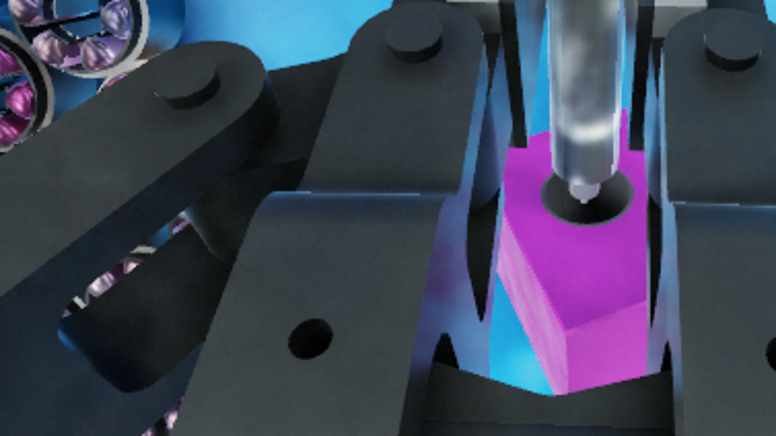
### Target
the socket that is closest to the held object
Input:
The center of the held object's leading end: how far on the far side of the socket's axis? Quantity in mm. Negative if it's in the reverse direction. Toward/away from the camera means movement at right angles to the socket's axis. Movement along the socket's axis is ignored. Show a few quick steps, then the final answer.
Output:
Leading end at (584, 202), socket at (587, 192)
Gap along the axis ≈ 5.0 mm
Pushed straight in, it lands at (584, 221)
Its miss has a component of 28.8 px to the near side
Scale that way ≈ 3.69 px/mm
Offset = 28.8 / 3.69 = 7.8 mm
So: -7.8

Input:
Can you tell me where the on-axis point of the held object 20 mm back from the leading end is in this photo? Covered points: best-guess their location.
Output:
(585, 118)

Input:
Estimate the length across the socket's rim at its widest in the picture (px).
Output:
86 px

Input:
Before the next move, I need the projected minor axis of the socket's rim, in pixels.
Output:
60 px

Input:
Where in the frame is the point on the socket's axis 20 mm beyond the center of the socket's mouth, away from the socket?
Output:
(586, 112)

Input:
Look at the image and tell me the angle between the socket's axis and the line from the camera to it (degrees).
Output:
46 degrees

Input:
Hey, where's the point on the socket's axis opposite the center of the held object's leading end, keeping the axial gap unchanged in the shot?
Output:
(587, 173)

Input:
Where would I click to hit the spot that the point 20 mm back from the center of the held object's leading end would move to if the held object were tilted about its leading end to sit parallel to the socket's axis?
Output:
(583, 117)

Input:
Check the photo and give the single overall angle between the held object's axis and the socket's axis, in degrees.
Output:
1 degree
